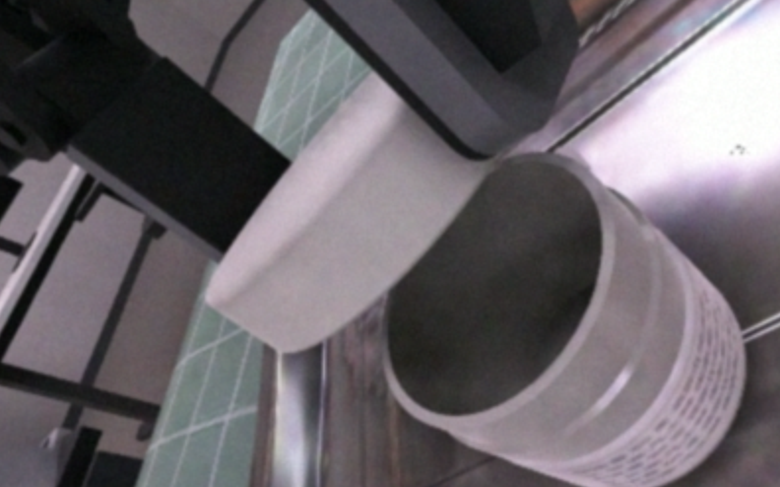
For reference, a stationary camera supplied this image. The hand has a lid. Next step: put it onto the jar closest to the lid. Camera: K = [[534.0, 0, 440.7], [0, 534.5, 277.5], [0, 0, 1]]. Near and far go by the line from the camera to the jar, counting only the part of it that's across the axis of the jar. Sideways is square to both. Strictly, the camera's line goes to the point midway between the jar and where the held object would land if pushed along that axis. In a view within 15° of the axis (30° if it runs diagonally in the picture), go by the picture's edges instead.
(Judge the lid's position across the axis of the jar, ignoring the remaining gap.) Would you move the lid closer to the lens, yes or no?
Yes
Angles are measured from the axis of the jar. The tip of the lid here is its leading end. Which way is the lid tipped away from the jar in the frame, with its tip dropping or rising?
dropping
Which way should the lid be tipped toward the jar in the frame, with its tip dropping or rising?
rising
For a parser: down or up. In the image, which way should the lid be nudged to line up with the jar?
down
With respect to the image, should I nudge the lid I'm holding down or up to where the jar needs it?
down
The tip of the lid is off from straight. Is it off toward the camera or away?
toward
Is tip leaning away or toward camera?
toward
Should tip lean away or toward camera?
away
